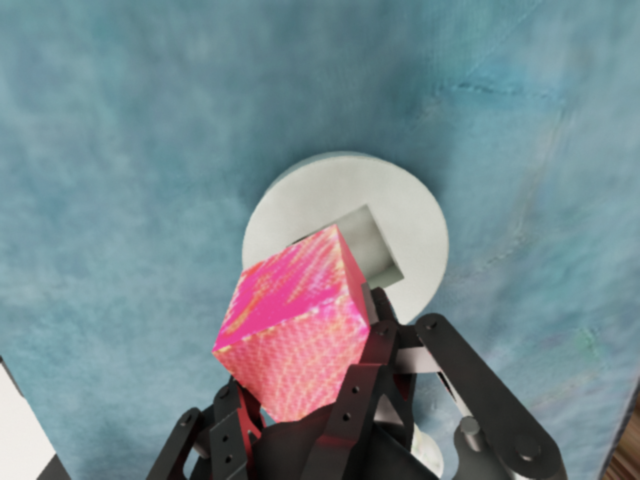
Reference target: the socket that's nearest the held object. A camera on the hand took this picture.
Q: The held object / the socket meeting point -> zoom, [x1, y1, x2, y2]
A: [180, 150, 510, 480]
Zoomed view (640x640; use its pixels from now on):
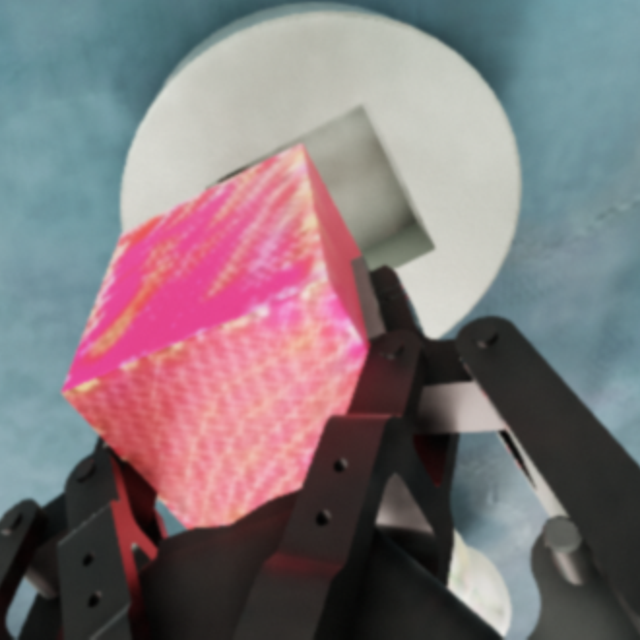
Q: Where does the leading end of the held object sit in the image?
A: (258, 266)
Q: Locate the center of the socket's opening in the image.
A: (323, 218)
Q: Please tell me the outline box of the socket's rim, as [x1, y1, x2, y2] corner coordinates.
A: [201, 100, 437, 321]
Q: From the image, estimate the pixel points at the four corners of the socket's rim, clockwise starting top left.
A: (201, 187), (366, 100), (437, 248), (286, 321)
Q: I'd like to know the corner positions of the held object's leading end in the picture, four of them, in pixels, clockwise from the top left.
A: (118, 232), (301, 141), (387, 297), (222, 369)
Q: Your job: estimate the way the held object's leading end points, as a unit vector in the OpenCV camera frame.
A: [-0.03, -0.43, 0.90]
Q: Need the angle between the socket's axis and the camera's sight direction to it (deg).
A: 27°
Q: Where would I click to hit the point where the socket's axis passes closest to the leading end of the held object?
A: (337, 261)
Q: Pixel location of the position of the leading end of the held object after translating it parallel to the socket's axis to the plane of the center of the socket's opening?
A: (255, 223)
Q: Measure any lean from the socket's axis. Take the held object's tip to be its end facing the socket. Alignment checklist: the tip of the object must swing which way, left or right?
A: left
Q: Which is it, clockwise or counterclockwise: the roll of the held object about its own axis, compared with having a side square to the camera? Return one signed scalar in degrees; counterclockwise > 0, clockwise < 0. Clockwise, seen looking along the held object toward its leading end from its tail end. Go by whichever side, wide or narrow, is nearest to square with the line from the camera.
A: 27
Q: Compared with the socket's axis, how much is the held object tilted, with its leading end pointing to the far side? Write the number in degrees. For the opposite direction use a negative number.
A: -4
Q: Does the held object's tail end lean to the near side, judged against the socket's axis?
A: no
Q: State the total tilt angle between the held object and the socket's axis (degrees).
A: 5°
